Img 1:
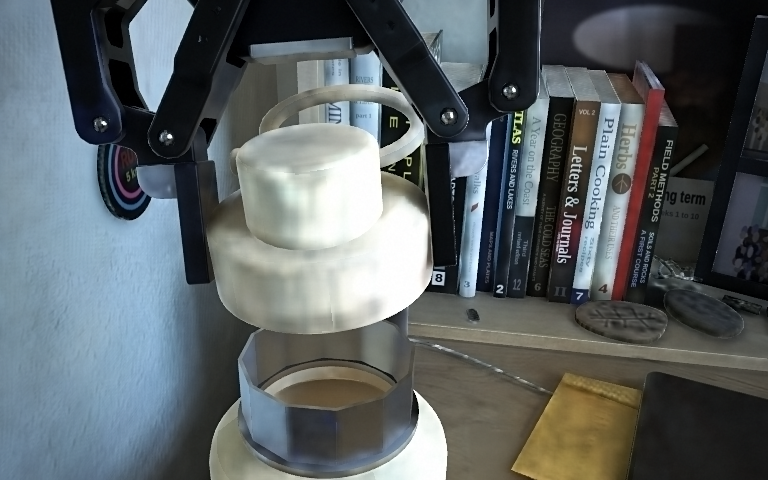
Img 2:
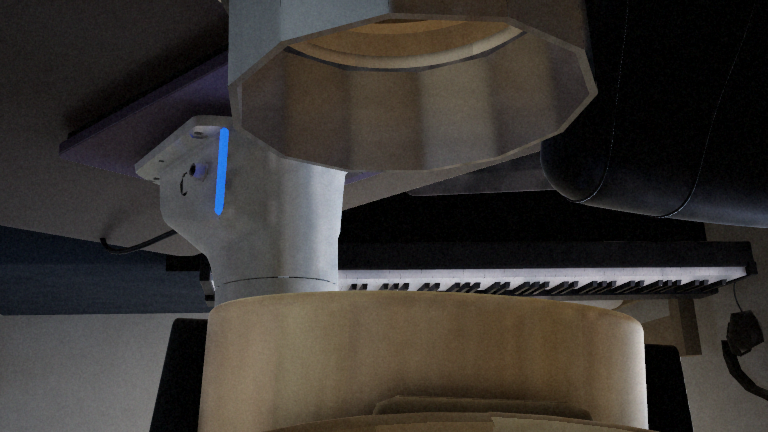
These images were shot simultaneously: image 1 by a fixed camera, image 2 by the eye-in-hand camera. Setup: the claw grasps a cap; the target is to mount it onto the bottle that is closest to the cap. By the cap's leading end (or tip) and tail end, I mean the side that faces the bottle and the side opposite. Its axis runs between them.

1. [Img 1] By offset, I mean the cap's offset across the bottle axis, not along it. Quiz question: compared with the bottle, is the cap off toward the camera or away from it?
Toward it
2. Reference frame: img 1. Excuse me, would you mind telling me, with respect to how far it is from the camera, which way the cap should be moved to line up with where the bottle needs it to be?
Farther from the camera
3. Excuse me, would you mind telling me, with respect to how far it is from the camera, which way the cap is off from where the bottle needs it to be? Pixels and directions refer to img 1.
Too near the camera
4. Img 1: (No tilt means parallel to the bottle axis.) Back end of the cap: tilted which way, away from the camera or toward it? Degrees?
Toward the camera, 1.6°
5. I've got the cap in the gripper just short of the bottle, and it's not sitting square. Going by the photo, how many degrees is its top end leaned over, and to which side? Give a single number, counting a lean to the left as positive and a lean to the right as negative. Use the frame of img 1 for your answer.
4.6°
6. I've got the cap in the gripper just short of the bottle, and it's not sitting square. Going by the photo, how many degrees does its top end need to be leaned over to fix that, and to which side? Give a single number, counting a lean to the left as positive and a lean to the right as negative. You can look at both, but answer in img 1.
-4.6°
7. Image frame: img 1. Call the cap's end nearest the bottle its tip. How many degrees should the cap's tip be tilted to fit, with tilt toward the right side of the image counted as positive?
-4.6°
